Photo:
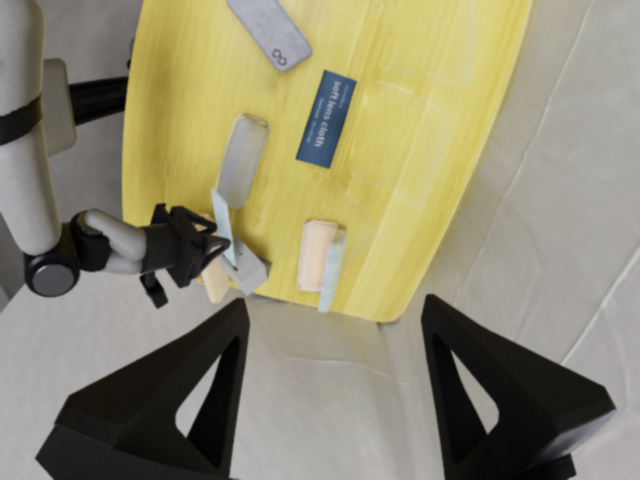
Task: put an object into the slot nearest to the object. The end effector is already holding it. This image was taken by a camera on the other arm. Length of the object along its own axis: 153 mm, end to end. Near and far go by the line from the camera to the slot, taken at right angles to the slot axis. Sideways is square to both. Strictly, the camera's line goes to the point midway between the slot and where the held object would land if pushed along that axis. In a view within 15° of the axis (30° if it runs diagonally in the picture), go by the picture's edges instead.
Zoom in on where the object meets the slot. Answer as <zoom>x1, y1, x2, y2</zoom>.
<zoom>160, 200, 260, 300</zoom>
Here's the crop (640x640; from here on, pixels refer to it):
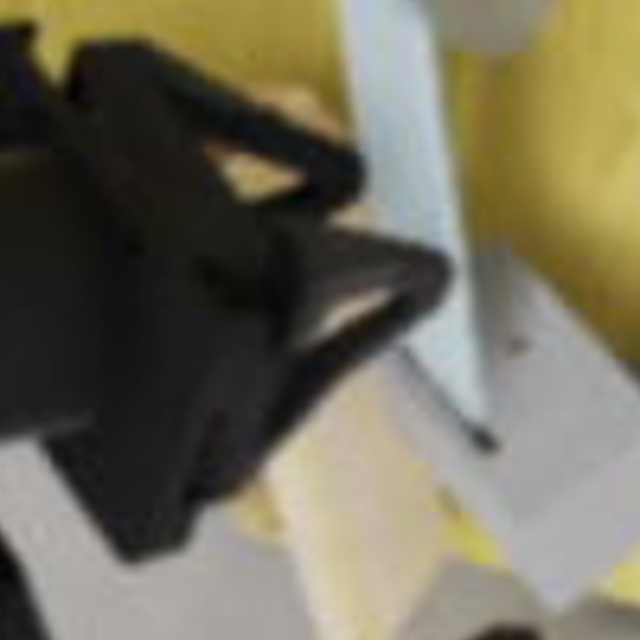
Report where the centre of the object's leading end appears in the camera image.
(434, 371)
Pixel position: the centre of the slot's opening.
(446, 398)
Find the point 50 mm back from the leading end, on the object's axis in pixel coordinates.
(416, 262)
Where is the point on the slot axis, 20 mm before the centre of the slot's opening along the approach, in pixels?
(433, 362)
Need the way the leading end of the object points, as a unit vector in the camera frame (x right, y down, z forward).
[-0.16, 0.58, 0.80]
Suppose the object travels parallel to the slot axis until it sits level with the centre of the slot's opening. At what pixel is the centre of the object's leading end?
(443, 395)
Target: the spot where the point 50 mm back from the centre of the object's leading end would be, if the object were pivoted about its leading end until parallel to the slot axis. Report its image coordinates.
(398, 270)
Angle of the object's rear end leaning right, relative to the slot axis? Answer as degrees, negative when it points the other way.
5
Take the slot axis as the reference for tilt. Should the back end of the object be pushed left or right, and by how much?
Left, 5°
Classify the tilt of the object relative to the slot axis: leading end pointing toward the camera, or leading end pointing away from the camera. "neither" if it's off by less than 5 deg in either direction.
neither
